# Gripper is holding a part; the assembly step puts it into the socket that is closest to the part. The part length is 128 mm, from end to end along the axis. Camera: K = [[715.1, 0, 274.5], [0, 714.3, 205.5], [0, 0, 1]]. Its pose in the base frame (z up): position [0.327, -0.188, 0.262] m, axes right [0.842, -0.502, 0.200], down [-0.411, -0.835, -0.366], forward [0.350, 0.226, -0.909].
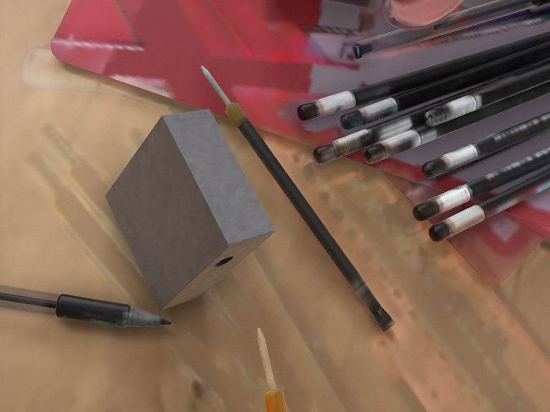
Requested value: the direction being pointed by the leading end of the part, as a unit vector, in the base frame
[0.32, 0.94, -0.08]
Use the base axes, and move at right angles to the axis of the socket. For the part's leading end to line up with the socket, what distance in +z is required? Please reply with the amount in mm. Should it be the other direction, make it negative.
-0.4
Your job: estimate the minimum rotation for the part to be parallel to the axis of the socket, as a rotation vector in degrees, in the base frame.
[5, 0, 16]
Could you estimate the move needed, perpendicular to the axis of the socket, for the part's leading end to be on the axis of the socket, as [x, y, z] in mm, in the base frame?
[-0.2, 0.0, -0.4]
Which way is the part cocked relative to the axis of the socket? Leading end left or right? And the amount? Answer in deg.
right, 14°
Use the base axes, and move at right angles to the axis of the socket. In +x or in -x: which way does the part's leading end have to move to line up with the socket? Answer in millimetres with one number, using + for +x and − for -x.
-0.2
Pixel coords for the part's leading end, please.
[258, 328]
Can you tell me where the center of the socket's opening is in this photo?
[223, 261]
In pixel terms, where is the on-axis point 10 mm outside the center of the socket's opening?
[237, 288]
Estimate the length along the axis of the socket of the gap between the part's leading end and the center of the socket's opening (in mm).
24.5 mm
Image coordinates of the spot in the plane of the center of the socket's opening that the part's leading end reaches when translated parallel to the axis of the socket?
[224, 261]
